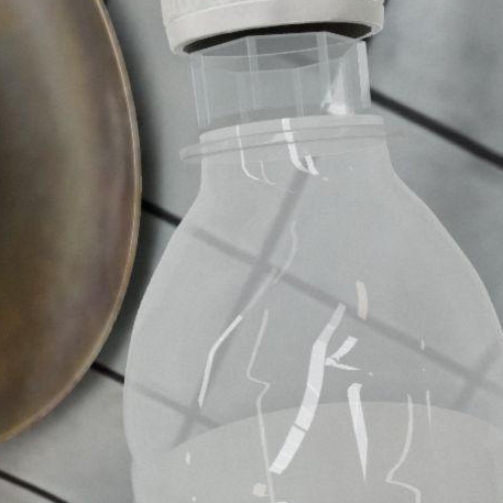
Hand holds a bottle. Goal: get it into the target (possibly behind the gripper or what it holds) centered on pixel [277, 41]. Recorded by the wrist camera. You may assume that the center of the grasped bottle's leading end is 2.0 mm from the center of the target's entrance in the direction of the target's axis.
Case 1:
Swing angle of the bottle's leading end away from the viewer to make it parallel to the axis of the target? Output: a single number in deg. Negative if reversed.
-5

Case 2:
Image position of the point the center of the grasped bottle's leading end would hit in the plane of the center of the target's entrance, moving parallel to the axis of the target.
(273, 39)

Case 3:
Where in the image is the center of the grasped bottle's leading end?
(275, 55)

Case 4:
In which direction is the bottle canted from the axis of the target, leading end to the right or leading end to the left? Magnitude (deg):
Right, 1 deg

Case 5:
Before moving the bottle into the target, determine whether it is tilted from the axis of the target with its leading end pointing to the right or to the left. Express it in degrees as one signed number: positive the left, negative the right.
-1

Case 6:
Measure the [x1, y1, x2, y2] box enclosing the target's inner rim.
[182, 22, 370, 56]

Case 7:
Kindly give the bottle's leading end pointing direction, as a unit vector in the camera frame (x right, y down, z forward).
[-0.10, -0.98, -0.15]
